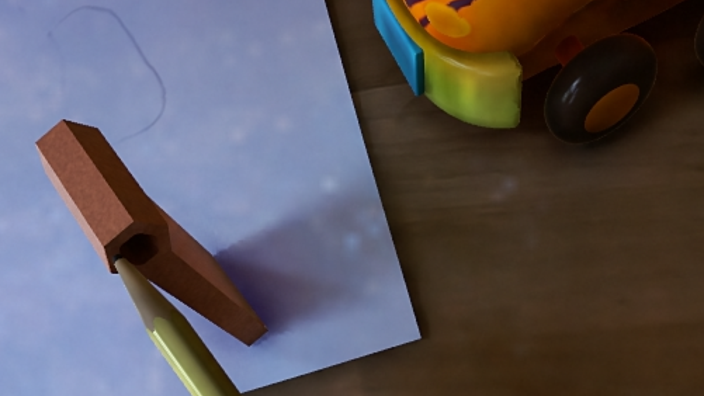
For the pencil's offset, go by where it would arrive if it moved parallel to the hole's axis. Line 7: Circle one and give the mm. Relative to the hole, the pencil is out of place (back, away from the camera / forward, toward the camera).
Forward, toward the camera, 4 mm

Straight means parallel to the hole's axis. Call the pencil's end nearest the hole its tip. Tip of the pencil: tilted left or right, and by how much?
Left by 2°

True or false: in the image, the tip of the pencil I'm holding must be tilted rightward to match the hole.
True

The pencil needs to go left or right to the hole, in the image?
Right

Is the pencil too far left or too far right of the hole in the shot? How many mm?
Left, 4 mm

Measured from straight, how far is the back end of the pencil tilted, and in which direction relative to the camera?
19°, away from the camera

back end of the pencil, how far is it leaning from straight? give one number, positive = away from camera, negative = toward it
+19°

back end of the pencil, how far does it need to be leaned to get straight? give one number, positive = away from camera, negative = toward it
-19°
